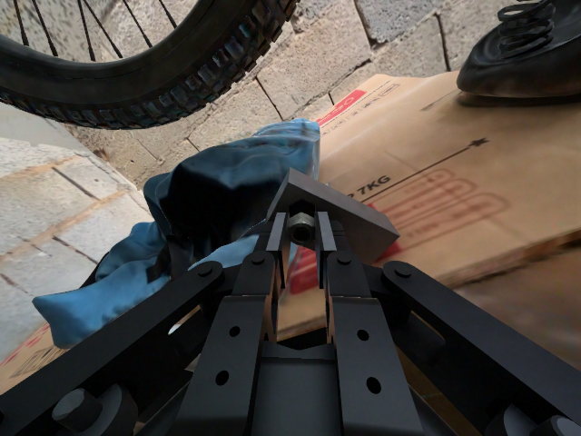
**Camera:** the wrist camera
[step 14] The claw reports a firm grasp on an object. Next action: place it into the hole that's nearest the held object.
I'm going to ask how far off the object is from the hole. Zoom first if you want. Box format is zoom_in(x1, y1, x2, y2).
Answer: zoom_in(250, 180, 350, 280)
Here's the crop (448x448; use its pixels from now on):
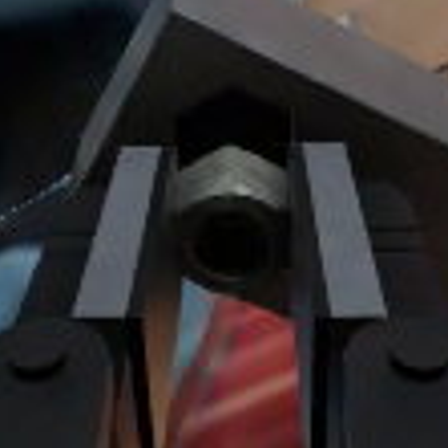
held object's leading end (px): (231, 198)
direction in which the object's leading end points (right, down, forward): [0.05, -0.48, 0.87]
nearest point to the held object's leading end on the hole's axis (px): (233, 186)

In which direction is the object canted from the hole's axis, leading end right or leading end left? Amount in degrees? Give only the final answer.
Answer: 1° right
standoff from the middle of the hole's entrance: 10 mm
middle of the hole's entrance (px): (232, 148)
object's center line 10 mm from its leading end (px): (231, 240)

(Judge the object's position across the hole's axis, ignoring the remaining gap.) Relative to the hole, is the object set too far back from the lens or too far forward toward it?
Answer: Too far back from the lens, 2 mm.
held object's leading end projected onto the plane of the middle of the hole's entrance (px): (230, 160)
